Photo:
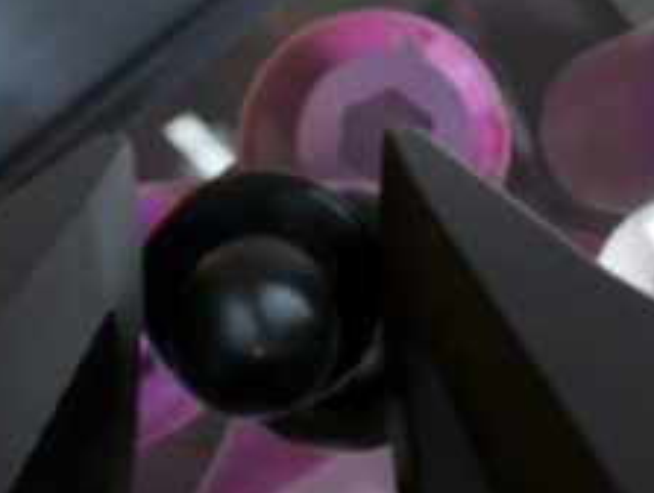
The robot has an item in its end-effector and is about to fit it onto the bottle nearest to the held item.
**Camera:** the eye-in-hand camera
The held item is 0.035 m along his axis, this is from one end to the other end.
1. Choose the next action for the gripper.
Swing the item's back end 4° left, pivoting on its leading end. Move the item 7.6 mm right and 10.2 mm down in the image. Then slide it straight on.
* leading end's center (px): x=264, y=275
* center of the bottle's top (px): x=341, y=368
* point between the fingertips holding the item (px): x=258, y=194
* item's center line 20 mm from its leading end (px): x=257, y=311

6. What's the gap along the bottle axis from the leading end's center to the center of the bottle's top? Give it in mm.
Unclear from nearly end-on: about 0 to 8 mm. A look from the side would help.
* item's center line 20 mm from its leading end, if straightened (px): x=240, y=309
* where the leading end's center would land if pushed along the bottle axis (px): x=267, y=271
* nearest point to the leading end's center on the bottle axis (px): x=341, y=375
